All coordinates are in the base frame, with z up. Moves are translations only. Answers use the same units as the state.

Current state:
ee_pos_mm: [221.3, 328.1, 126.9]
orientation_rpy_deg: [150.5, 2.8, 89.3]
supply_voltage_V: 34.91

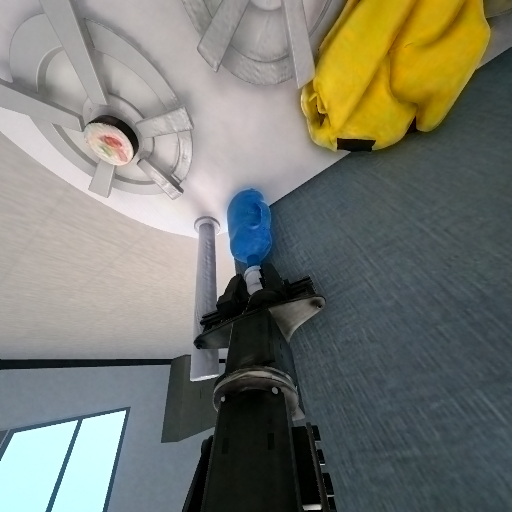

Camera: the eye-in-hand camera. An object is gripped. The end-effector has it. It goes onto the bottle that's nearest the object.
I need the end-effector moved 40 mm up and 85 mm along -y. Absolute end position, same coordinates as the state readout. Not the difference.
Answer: [221.3, 243.1, 166.9]

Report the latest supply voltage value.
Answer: 34.91 V
